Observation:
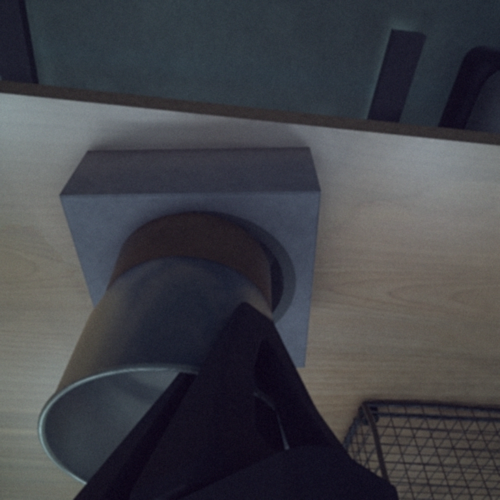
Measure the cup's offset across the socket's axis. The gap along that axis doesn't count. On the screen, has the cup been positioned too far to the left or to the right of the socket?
It has been positioned too far to the left.
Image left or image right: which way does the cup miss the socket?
Image left
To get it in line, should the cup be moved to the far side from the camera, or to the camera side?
To the far side from the camera, 6.7 mm.
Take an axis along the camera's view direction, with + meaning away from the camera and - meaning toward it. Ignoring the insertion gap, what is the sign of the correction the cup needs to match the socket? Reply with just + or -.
+
